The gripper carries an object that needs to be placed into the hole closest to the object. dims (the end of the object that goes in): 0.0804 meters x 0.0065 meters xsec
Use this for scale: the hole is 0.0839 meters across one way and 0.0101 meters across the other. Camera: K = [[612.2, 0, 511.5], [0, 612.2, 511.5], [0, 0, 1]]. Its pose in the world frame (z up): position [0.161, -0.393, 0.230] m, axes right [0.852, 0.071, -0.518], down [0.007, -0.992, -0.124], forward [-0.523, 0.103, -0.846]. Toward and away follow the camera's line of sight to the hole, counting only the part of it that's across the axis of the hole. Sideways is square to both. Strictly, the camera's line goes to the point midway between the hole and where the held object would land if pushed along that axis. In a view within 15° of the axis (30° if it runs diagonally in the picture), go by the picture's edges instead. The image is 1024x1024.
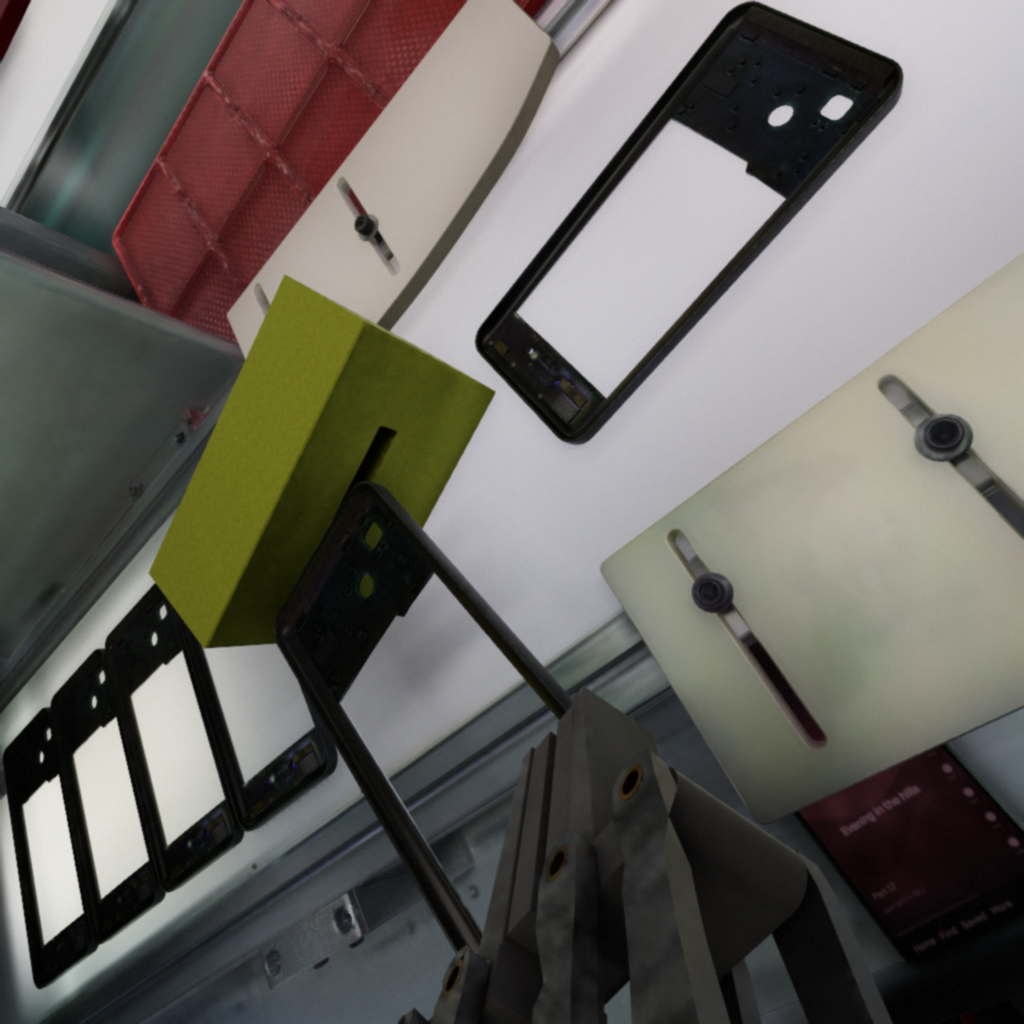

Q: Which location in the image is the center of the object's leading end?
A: [318, 553]

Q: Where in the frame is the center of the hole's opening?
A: [343, 517]

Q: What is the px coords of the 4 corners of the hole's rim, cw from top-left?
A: [380, 425], [397, 431], [310, 601], [291, 601]

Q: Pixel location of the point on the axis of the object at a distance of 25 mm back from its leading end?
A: [348, 595]

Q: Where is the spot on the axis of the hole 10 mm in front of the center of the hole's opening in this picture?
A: [357, 529]

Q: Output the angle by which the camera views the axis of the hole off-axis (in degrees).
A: 48.0°

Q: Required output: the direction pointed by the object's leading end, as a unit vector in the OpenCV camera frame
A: [-0.61, -0.59, 0.53]

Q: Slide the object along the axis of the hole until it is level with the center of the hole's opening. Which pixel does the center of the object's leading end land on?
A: [309, 544]

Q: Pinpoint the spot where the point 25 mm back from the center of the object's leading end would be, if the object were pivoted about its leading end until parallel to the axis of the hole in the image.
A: [354, 589]

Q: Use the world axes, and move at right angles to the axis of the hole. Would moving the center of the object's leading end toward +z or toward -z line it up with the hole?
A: -z

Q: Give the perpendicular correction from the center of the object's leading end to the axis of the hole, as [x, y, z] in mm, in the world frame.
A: [7.1, 12.4, -10.4]

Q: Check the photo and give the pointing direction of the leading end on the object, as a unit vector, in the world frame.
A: [-0.80, 0.60, -0.06]

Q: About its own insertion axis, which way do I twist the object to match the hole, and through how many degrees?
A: Clockwise, through 1.9 degrees.

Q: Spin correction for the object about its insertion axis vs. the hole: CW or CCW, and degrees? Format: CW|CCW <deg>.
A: CW 1.9

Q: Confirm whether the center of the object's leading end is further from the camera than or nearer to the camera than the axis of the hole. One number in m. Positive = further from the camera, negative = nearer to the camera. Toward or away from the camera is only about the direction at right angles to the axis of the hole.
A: -0.0030

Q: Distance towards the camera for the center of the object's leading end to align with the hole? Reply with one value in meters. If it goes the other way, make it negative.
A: -0.0030

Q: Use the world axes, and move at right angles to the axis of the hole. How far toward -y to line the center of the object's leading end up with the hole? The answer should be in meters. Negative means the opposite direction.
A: -0.0124

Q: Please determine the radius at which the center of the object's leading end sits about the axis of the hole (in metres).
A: 0.0176 m
